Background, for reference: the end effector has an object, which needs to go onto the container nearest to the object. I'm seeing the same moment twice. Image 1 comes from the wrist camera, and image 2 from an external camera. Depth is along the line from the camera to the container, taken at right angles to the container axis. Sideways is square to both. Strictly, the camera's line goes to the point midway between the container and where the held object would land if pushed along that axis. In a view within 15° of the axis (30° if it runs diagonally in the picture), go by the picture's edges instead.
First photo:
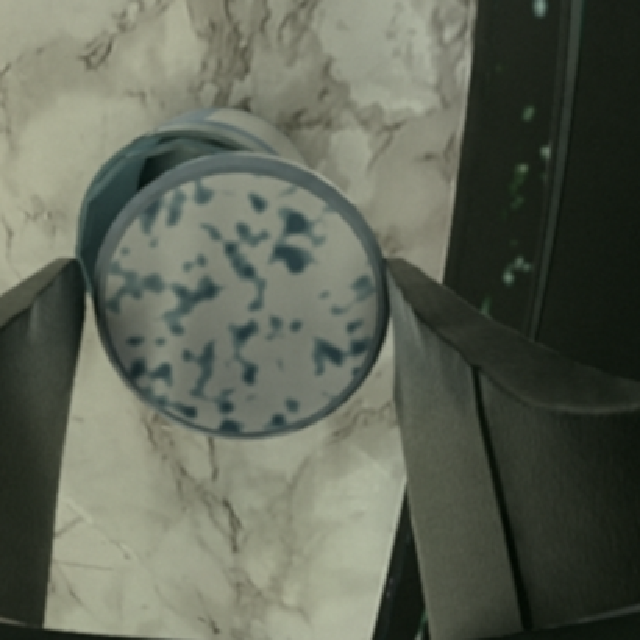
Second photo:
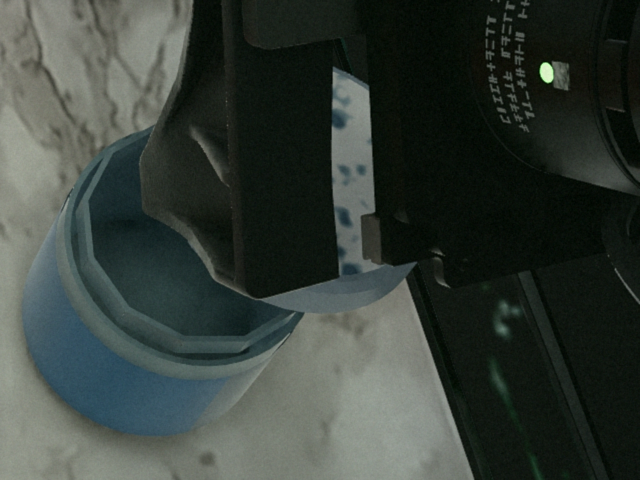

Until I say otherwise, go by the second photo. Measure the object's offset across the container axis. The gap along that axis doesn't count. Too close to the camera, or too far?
Too far.

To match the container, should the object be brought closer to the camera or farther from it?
Closer

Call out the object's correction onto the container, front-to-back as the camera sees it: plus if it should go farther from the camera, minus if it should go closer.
-13 mm

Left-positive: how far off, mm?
-13 mm

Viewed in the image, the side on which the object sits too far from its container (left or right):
Right

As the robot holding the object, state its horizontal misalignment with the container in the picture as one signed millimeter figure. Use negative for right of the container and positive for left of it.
-13 mm

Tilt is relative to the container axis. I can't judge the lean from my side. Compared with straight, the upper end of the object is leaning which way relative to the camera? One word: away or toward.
away

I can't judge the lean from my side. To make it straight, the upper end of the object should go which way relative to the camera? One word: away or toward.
toward

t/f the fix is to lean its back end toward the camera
true
